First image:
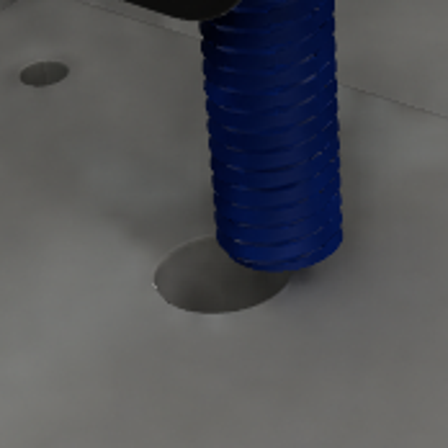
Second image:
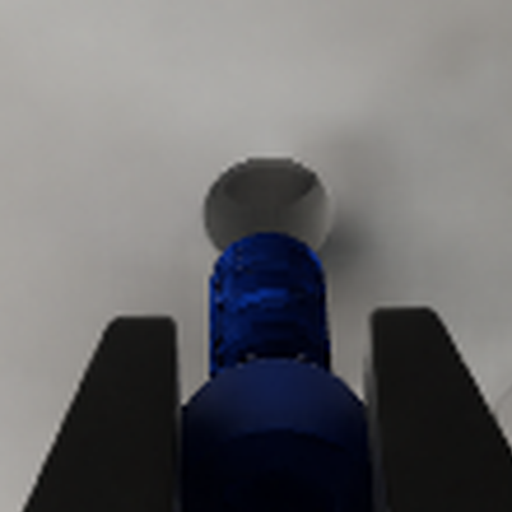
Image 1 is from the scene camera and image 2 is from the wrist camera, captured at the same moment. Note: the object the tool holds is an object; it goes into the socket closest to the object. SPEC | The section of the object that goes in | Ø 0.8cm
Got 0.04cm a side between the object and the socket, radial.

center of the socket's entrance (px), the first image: (222, 271)
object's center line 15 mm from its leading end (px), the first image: (266, 17)
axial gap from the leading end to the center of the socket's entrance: 2 mm
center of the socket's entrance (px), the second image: (268, 214)
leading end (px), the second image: (267, 278)
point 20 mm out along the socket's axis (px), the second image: (272, 365)
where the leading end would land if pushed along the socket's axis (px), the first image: (281, 269)
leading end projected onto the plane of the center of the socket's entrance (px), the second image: (266, 263)
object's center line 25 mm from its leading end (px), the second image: (276, 488)

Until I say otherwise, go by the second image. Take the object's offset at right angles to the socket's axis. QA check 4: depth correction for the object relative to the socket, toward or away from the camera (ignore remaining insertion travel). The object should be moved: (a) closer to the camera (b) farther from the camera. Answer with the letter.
a
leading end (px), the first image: (279, 238)

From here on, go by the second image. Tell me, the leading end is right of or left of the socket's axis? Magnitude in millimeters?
0 mm
